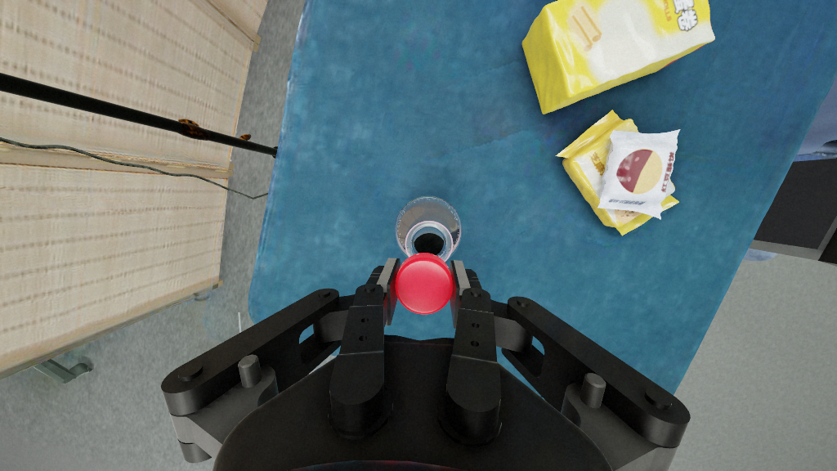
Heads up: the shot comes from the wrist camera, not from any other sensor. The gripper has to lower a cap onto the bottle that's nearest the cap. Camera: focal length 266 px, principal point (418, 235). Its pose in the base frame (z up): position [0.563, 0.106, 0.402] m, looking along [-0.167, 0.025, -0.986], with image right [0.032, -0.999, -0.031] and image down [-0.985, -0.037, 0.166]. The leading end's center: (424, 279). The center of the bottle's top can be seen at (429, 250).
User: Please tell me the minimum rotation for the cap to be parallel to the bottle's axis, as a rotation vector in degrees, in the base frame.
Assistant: [0, -6, 0]

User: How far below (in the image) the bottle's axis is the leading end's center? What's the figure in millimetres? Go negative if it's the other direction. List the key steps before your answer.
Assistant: Leading end at (424, 279), bottle at (429, 250)
Gap along the axis ≈ 18.2 mm
Pushed straight on, it lands at (424, 269)
Its miss has a component of 20.0 px down in the image
Scale that way ≈ 1.54 px/mm
Offset = 20.0 / 1.54 = 13.0 mm
So: 13.0

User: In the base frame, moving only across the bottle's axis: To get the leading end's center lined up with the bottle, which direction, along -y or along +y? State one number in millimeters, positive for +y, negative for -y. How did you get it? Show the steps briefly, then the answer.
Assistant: Move right ≈ 3.0 mm, along [0.03, -1.00, 0.00]
Move down in the image ≈ -13.0 mm, along [-1.00, -0.03, 0.00]
y: 3.0 × -1.0 + -13.0 × -0.03 = -2.6 mm
So: -2.6

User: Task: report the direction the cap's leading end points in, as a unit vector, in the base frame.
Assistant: [-0.10, 0.00, -0.99]
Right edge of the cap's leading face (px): (451, 279)
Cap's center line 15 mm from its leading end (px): (423, 286)
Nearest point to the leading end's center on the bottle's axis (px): (429, 257)
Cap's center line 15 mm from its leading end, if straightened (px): (423, 288)
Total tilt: 6°
